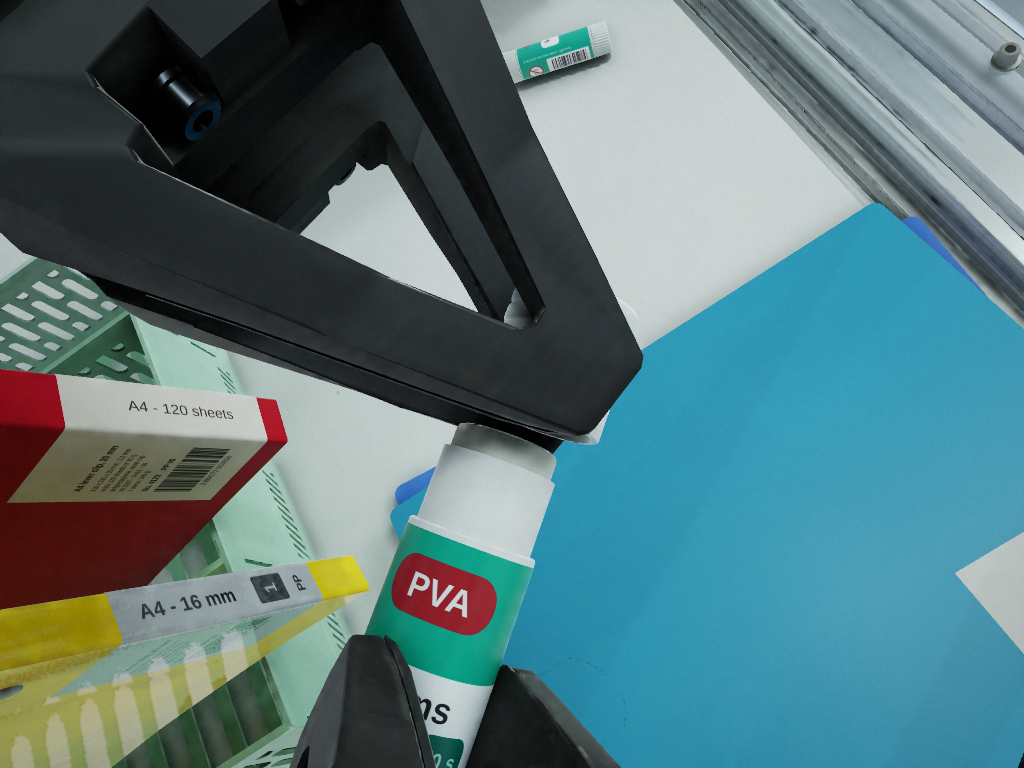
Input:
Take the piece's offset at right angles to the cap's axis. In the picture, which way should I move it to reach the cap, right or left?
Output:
right
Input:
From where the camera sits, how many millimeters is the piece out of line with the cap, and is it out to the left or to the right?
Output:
2.8 mm, to the left
